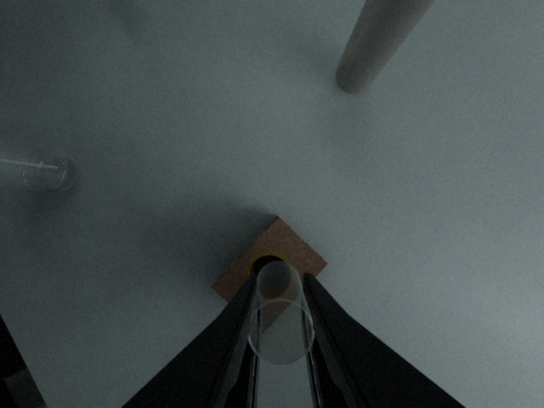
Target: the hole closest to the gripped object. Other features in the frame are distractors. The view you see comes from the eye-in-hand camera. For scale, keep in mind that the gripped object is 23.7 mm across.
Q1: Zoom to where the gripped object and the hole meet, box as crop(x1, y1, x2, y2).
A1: crop(210, 240, 350, 380)
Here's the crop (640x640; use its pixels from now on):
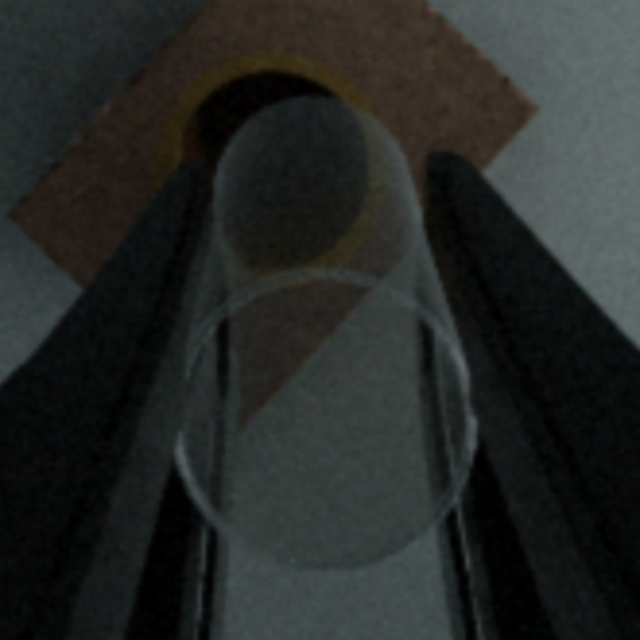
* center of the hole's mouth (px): [272, 169]
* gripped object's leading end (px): [313, 193]
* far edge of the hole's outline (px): [271, 268]
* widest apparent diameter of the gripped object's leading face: 198 px
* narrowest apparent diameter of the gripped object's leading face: 194 px
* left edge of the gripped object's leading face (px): [214, 193]
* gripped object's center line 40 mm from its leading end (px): [322, 419]
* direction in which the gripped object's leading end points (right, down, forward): [0.02, -0.02, 1.00]
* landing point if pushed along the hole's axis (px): [312, 181]
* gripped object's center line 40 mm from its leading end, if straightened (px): [325, 386]
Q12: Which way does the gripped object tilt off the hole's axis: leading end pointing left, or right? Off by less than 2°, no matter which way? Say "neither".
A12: neither
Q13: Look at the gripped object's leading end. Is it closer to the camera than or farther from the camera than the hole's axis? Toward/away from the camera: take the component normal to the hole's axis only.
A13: farther
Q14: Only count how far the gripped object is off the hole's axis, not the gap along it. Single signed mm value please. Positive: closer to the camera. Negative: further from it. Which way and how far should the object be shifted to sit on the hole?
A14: 1
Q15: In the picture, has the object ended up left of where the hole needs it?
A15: No
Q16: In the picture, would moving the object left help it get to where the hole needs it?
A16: Yes
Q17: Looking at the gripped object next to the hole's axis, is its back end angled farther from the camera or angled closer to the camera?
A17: farther
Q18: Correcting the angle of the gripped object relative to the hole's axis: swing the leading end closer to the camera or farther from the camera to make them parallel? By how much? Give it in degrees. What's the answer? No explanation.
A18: farther, 4°
